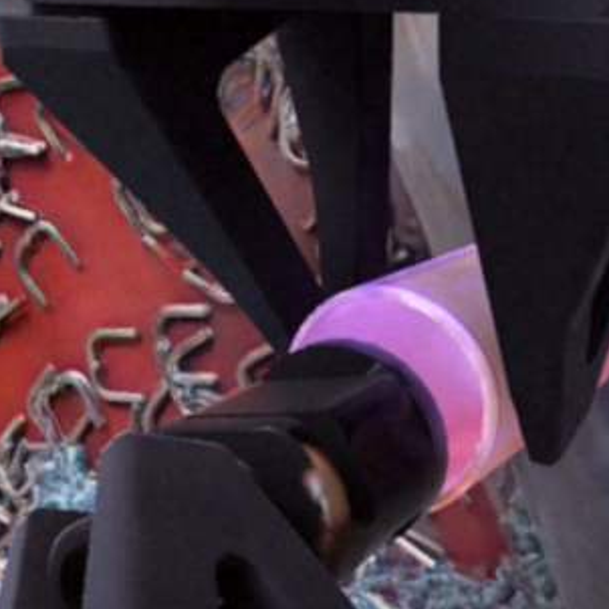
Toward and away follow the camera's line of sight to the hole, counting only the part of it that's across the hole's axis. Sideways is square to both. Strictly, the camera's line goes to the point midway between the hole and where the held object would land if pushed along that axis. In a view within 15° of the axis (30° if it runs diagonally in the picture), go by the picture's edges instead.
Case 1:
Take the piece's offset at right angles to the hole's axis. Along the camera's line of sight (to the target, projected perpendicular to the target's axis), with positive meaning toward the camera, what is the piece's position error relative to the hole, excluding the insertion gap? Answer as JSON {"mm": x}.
{"mm": -4}

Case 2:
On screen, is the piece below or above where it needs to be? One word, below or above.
below
